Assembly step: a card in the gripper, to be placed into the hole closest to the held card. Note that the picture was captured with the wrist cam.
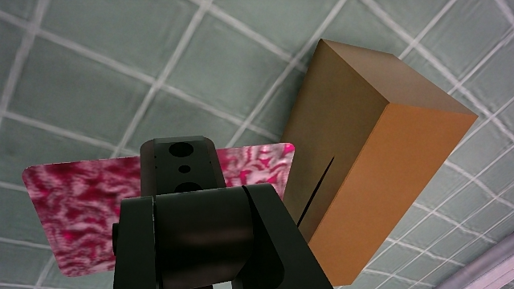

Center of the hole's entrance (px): x=308, y=204
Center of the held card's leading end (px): x=283, y=196
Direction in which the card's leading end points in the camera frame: [0.95, -0.08, 0.30]
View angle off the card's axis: 68.9°
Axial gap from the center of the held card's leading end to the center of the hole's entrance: 16 mm
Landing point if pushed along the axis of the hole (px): x=315, y=197
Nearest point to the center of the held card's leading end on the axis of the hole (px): x=276, y=204

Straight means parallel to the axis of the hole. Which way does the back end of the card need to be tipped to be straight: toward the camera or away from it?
The back end needs to be tipped toward the camera.

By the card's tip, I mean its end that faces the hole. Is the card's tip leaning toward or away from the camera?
It's leaning toward the camera.

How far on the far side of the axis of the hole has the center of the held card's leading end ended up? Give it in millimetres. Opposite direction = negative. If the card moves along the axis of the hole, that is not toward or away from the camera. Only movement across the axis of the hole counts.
-7

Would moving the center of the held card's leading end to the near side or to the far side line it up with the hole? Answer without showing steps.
Far side

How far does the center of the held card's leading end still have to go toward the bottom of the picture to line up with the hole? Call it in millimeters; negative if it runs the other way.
+3

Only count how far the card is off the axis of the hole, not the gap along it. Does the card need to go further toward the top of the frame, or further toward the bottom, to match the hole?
Further toward the bottom

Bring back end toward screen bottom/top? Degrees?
Toward screen top, 8.5°
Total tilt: 9.7°
